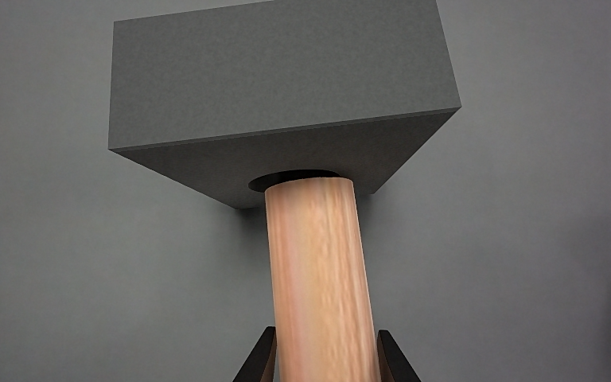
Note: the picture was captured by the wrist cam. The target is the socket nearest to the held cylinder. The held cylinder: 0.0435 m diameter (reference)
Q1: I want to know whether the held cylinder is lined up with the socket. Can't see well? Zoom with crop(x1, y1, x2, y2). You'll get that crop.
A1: crop(140, 82, 440, 382)
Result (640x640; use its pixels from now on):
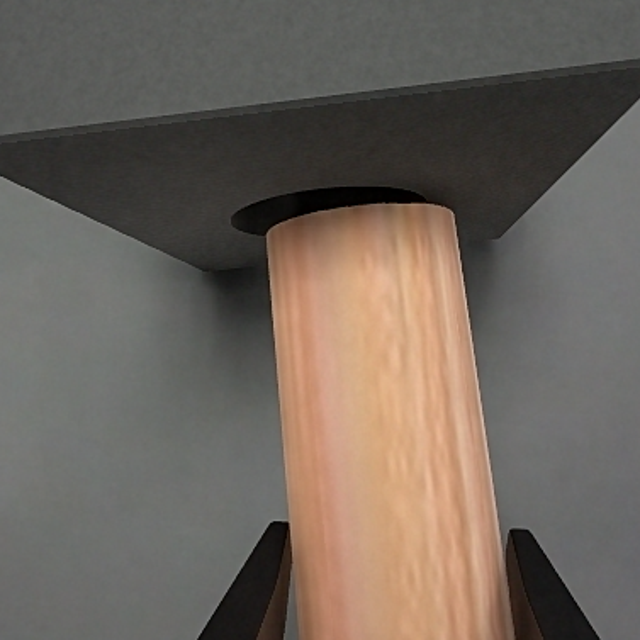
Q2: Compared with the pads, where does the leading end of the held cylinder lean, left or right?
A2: Left
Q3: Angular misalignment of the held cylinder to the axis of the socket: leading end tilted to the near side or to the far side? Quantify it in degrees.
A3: 1 degree to the near side
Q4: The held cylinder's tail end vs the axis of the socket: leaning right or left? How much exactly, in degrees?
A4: 0 degrees
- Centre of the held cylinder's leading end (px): (359, 226)
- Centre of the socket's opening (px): (329, 215)
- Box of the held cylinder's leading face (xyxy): [266, 201, 453, 245]
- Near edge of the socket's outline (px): (323, 188)
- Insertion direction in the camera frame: [-0.11, -0.97, 0.21]
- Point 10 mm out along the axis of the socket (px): (333, 258)
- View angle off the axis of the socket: 76 degrees
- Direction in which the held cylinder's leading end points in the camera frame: [-0.11, -0.98, 0.19]
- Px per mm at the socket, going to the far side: 1.1
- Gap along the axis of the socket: 2.4 mm
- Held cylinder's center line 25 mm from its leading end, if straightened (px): (371, 334)
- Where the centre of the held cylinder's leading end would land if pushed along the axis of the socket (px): (358, 216)
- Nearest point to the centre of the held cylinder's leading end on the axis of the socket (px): (330, 225)
